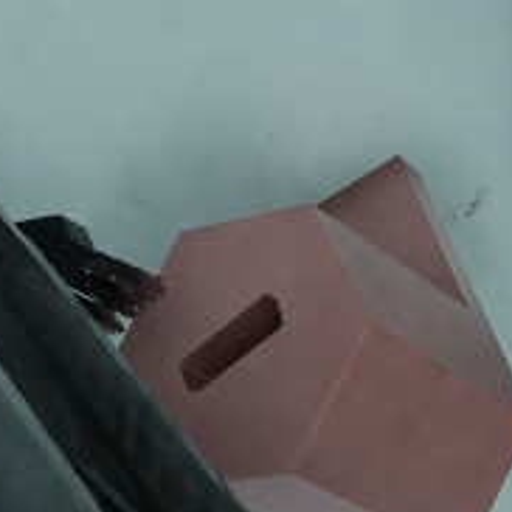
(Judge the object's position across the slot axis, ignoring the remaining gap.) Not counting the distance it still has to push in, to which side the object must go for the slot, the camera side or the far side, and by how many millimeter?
To the camera side, 8.6 mm.

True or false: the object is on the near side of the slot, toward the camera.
False

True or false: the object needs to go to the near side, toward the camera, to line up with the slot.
True
